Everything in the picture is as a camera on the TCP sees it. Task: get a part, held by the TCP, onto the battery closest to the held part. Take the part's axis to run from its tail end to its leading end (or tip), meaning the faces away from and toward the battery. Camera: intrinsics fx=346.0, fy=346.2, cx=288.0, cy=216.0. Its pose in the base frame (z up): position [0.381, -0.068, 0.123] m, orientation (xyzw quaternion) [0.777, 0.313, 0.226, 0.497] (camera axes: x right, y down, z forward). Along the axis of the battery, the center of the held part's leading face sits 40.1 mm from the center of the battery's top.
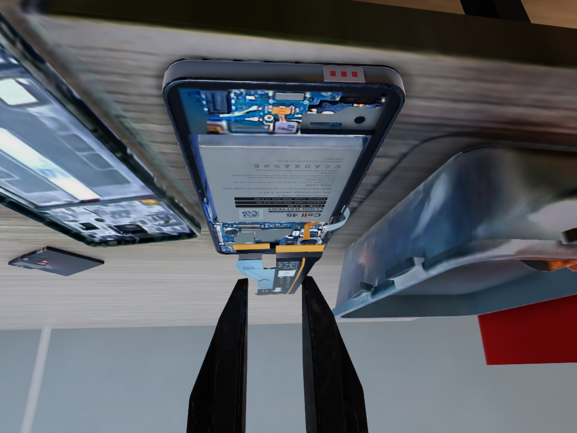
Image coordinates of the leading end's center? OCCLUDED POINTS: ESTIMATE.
[279, 276]

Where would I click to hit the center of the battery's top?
[277, 191]

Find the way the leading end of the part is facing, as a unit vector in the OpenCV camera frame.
[-0.04, -0.94, 0.35]

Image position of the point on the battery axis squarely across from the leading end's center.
[280, 280]

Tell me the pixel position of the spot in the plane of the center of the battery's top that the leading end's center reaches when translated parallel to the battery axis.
[276, 184]

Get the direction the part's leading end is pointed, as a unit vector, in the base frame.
[-0.04, 0.04, -1.00]

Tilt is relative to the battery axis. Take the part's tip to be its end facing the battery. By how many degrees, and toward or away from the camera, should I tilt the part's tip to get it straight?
3.4 degrees, away from the camera.

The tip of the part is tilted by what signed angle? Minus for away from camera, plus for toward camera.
+3.4°

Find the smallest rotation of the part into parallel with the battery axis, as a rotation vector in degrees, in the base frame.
[-2, -3, 0]

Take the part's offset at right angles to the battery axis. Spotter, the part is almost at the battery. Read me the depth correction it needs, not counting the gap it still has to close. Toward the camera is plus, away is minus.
-6.6 mm

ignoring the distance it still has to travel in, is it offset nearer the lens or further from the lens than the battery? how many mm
nearer the lens, 6.6 mm

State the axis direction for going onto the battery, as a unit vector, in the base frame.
[0.00, 0.00, -1.00]

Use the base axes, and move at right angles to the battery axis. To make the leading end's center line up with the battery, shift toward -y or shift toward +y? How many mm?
4.5 mm -y
